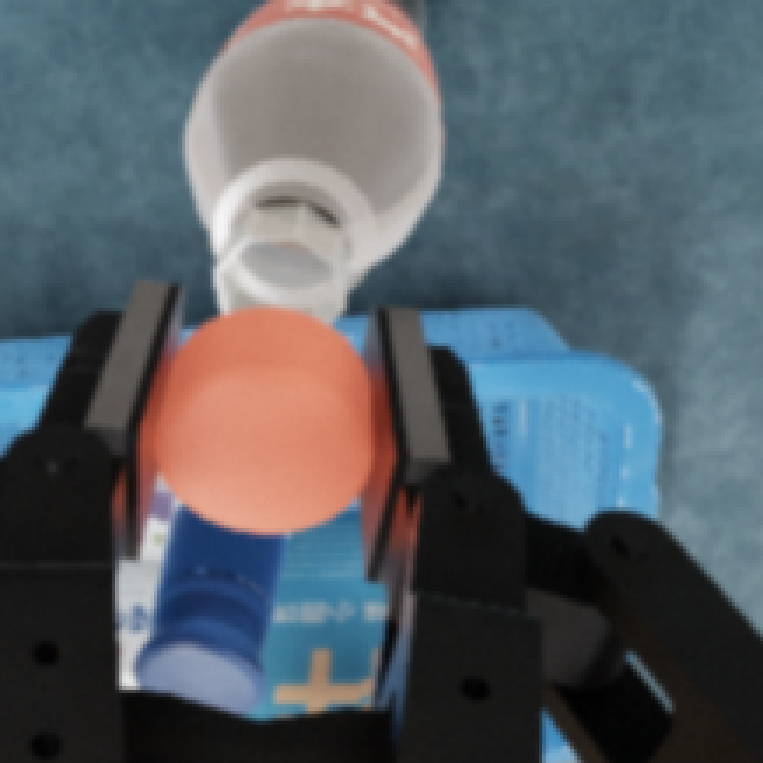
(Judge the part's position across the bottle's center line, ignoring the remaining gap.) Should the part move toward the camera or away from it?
away
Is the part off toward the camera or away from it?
toward
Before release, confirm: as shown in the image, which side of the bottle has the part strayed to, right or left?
Right
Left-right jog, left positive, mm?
1.5 mm
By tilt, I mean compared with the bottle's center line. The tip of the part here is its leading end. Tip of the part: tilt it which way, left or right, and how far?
4° to the right
